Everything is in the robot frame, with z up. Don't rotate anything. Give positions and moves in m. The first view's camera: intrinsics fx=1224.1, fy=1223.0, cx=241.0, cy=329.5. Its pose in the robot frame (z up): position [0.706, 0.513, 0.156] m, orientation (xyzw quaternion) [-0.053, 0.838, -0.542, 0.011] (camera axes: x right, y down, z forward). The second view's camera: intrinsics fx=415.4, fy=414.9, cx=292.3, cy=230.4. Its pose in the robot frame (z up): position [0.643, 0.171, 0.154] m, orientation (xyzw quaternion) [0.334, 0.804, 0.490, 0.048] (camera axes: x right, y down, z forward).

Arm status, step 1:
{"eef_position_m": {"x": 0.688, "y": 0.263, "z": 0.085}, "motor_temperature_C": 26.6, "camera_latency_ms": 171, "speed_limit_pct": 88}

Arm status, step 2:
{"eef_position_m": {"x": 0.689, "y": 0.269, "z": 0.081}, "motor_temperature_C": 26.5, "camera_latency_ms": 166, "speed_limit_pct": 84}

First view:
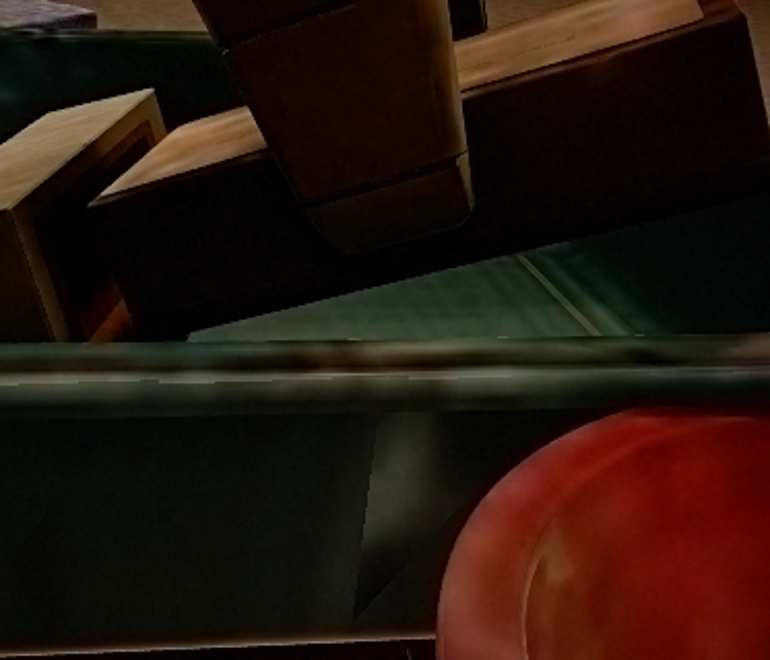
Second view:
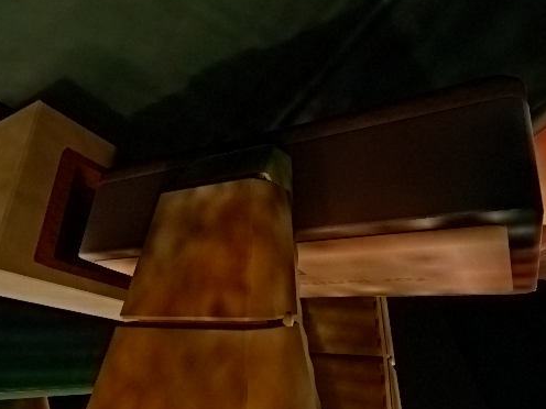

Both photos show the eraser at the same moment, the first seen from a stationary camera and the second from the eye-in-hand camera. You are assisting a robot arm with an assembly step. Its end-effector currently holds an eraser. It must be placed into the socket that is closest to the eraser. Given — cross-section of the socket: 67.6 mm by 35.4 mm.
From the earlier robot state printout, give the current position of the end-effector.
{"x": 0.689, "y": 0.269, "z": 0.081}

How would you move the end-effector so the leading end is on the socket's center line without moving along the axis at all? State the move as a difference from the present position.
{"x": -0.001, "y": 0.002, "z": -0.003}

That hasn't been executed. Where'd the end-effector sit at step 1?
{"x": 0.688, "y": 0.263, "z": 0.085}

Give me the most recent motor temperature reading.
26.5 C
